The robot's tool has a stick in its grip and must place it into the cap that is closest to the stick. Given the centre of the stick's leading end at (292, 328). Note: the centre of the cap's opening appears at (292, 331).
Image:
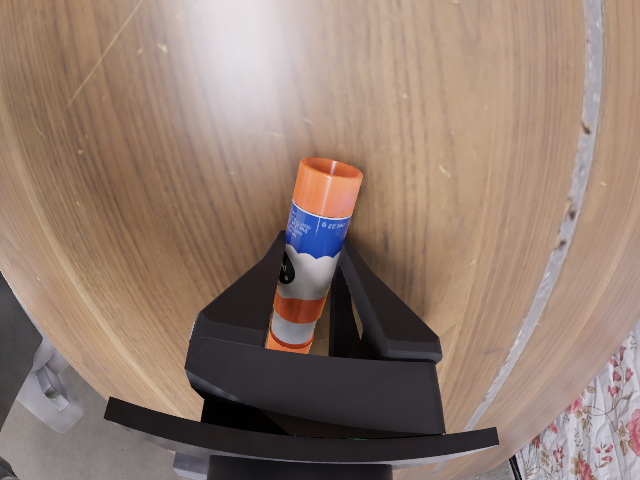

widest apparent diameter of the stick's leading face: 42 px
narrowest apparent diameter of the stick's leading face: 30 px
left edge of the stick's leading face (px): (271, 323)
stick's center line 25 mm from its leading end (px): (299, 296)
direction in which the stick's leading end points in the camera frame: [-0.22, 0.85, 0.48]
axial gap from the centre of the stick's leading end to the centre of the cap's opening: 7 mm
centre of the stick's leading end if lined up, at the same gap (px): (294, 323)
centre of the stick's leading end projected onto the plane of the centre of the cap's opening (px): (290, 336)
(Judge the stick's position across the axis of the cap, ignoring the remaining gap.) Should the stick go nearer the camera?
No
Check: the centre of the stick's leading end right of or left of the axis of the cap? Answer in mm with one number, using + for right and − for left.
0
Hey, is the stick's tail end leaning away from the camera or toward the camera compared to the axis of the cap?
away
